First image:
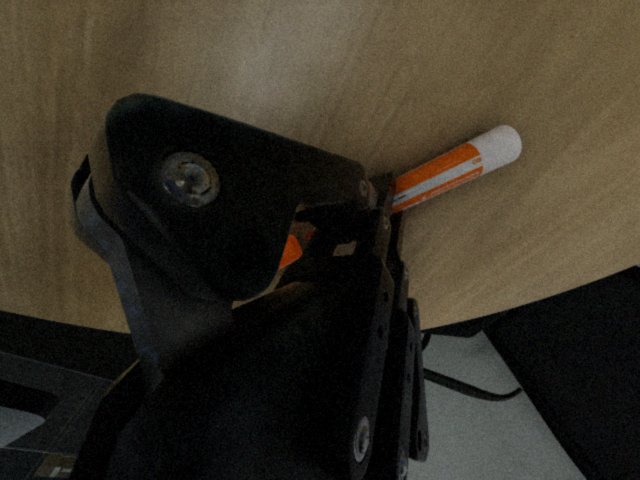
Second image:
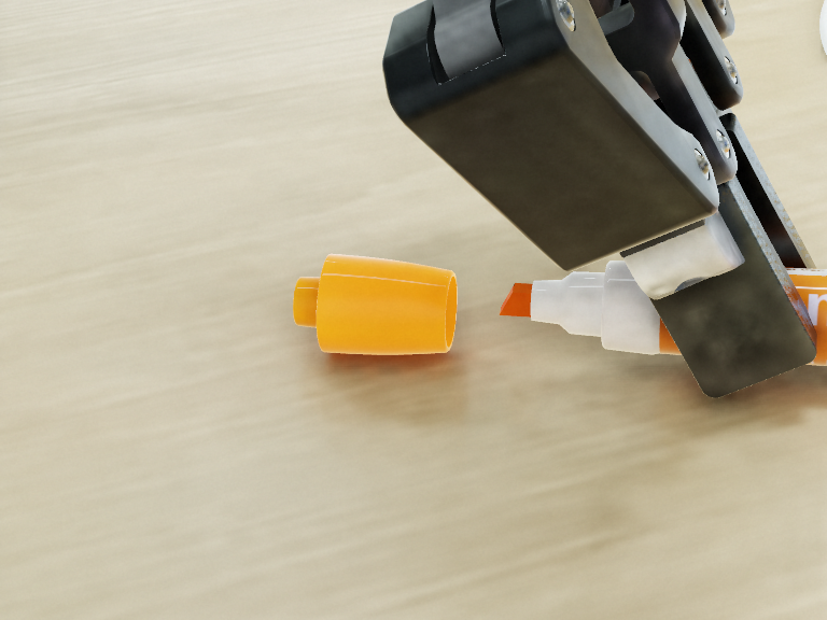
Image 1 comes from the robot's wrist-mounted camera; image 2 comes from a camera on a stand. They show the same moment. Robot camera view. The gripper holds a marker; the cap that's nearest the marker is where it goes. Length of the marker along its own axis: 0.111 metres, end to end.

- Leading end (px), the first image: (306, 237)
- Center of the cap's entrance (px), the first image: (296, 245)
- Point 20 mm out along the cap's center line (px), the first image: (325, 231)
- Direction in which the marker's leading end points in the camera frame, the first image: [-0.89, 0.42, 0.19]
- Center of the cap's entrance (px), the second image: (450, 311)
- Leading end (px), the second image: (500, 303)
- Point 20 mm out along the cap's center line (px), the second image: (560, 319)
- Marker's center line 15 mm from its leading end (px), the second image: (582, 308)
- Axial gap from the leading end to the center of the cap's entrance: 9 mm
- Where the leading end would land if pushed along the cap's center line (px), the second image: (452, 300)
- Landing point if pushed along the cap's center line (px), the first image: (294, 243)
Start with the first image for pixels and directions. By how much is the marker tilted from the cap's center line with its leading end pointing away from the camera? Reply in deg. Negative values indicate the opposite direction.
1
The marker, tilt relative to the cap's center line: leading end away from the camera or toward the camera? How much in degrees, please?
Away, 1°
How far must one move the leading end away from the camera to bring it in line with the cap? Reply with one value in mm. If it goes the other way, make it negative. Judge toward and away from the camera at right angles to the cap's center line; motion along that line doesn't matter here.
2
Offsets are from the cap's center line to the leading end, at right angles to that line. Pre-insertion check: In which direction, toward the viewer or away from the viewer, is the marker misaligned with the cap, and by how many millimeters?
Toward the viewer, 2 mm
